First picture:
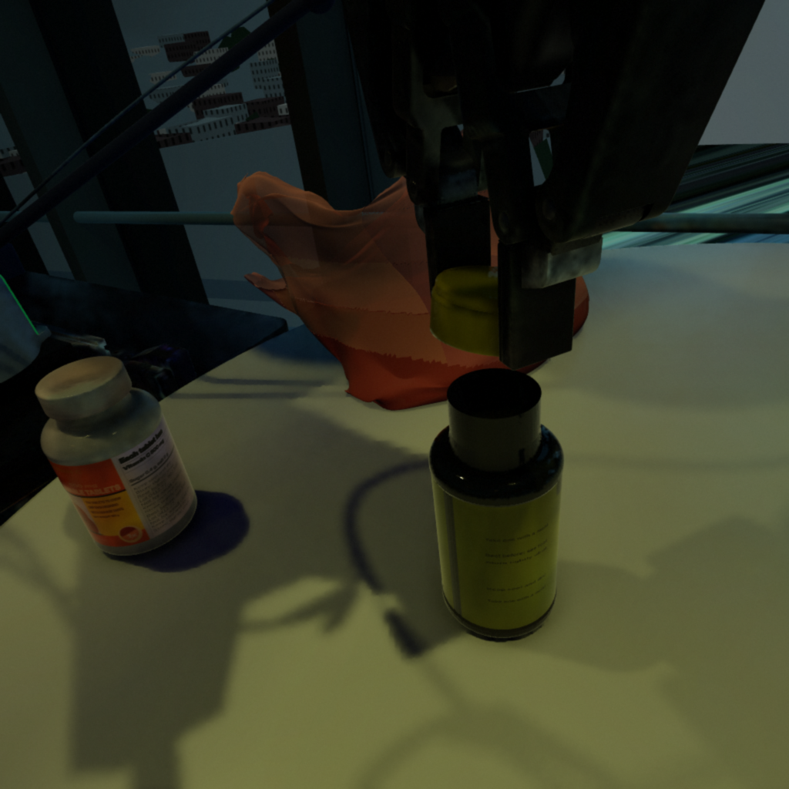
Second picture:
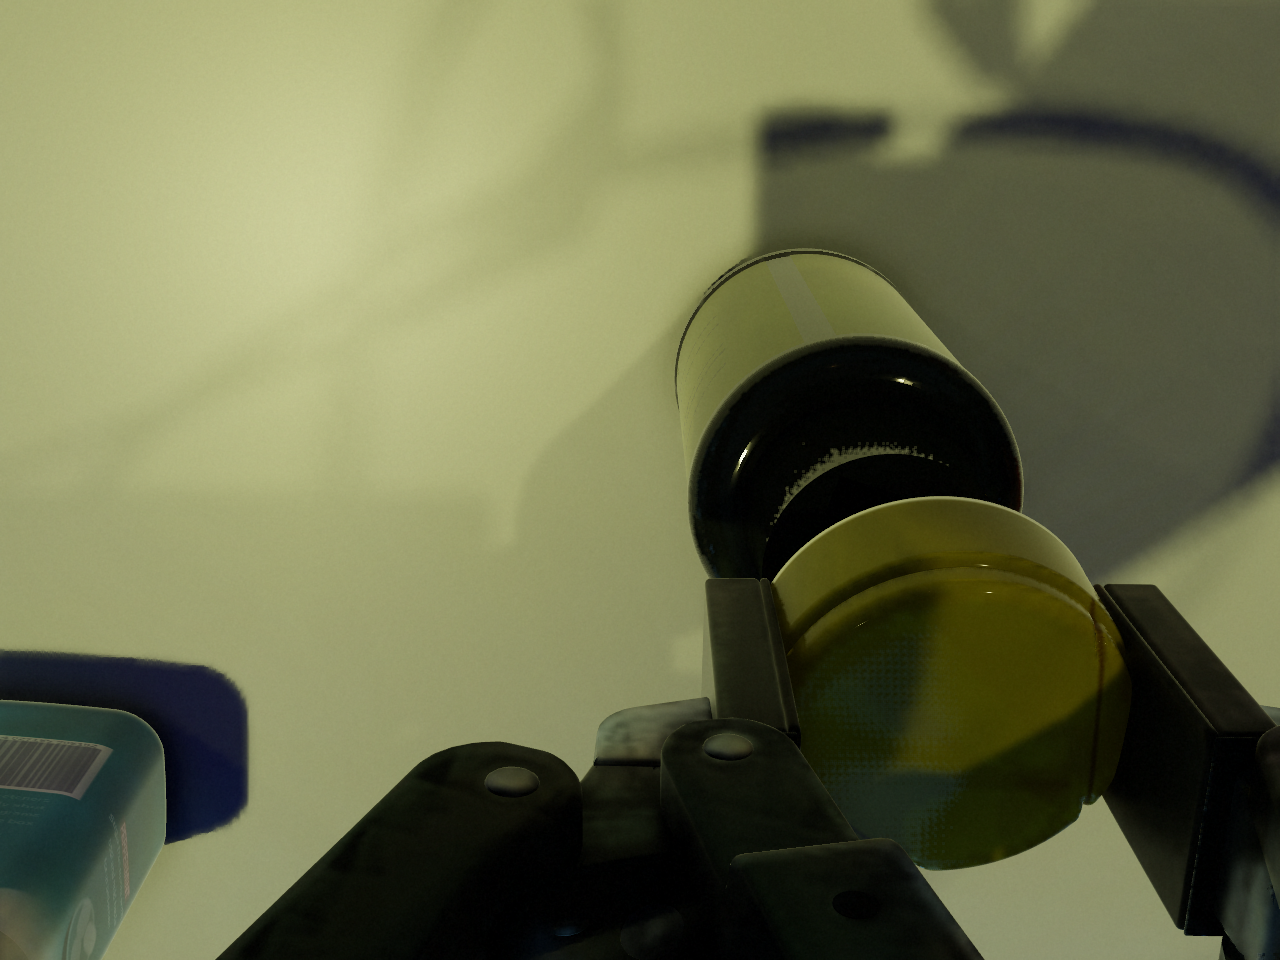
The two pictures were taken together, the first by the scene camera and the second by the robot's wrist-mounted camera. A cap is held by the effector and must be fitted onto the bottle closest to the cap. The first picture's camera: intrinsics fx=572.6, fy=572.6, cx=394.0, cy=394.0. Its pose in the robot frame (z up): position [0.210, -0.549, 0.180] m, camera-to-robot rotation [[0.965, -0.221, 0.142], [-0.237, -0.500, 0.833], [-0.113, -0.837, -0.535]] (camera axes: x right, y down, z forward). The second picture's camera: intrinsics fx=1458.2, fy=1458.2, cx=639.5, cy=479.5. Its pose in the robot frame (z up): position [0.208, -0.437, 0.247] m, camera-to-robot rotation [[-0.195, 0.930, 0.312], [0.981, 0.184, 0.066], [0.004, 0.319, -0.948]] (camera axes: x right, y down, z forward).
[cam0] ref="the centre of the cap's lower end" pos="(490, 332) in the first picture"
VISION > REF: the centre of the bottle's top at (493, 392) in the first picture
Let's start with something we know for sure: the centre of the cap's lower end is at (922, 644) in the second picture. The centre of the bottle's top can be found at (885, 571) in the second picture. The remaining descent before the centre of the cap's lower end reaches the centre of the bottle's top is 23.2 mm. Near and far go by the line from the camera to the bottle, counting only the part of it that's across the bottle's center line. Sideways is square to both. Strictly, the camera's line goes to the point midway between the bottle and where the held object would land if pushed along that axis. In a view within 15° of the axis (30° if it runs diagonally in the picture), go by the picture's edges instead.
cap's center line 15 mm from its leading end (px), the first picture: (496, 287)
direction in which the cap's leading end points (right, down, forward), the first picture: [-0.06, 0.88, 0.46]
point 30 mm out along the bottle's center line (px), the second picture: (930, 673)
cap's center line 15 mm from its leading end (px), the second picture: (947, 728)
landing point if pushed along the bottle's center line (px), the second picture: (889, 568)
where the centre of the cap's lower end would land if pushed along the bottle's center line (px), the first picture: (491, 391)
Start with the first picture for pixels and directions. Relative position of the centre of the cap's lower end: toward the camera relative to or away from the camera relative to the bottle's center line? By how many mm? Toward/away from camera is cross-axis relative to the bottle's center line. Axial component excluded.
away, 0.1 mm
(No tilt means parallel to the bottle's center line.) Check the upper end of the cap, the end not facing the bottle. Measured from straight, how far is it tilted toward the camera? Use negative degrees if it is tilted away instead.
-6°
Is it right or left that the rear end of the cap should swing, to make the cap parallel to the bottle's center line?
left
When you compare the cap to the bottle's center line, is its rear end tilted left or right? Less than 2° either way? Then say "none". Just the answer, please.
right
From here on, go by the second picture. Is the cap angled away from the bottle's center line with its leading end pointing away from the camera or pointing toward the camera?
toward
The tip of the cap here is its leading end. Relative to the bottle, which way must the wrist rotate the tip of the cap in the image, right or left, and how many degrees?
Left, 4 degrees
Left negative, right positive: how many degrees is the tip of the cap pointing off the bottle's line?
4°
